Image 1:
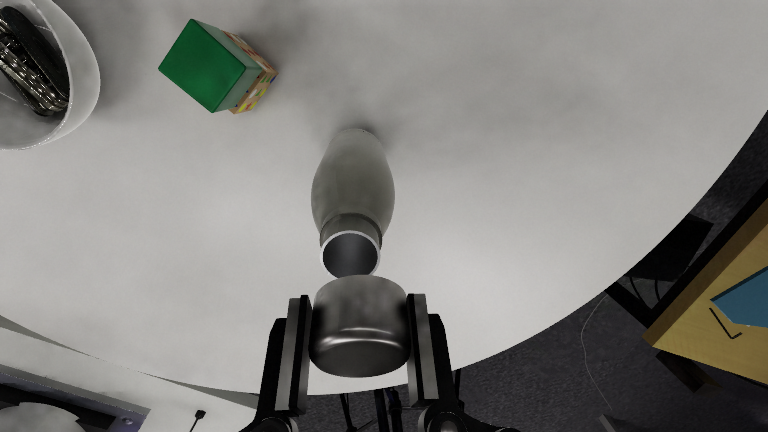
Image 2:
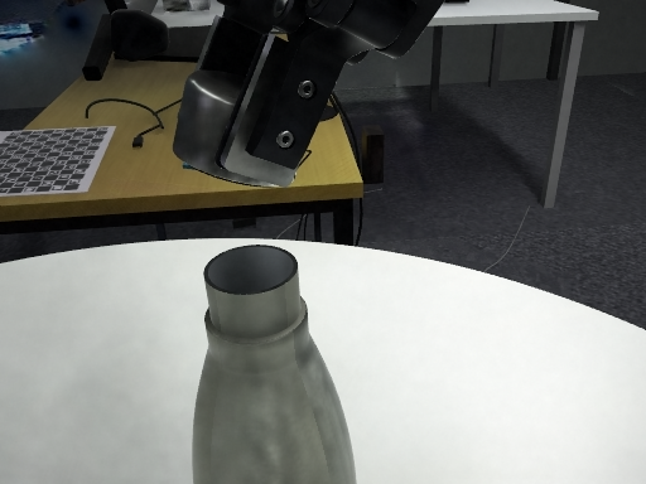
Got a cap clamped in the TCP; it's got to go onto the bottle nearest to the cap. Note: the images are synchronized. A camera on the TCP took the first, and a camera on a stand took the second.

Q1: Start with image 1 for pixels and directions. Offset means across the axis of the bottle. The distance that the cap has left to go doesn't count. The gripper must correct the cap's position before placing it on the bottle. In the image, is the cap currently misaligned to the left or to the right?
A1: To the right
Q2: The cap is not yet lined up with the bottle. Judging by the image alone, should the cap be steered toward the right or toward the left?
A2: Toward the left
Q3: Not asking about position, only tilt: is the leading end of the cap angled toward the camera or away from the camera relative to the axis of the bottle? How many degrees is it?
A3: toward, 20 deg
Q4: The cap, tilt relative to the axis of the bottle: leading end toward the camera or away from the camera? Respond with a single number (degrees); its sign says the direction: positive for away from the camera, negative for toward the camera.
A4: -20
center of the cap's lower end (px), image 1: (361, 299)
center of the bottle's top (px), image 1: (350, 257)
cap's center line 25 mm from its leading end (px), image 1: (361, 358)
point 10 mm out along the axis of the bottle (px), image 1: (349, 268)
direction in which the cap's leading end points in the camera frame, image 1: [-0.05, -0.69, 0.72]
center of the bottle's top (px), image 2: (250, 267)
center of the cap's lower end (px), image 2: (233, 166)
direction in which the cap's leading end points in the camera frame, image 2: [-0.28, 0.90, 0.34]
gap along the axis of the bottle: 35.1 mm
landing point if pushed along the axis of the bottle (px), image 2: (244, 260)
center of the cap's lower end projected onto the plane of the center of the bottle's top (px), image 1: (361, 257)
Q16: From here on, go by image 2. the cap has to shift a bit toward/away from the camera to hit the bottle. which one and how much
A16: toward, 5.3 mm
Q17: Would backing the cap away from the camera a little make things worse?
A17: Yes
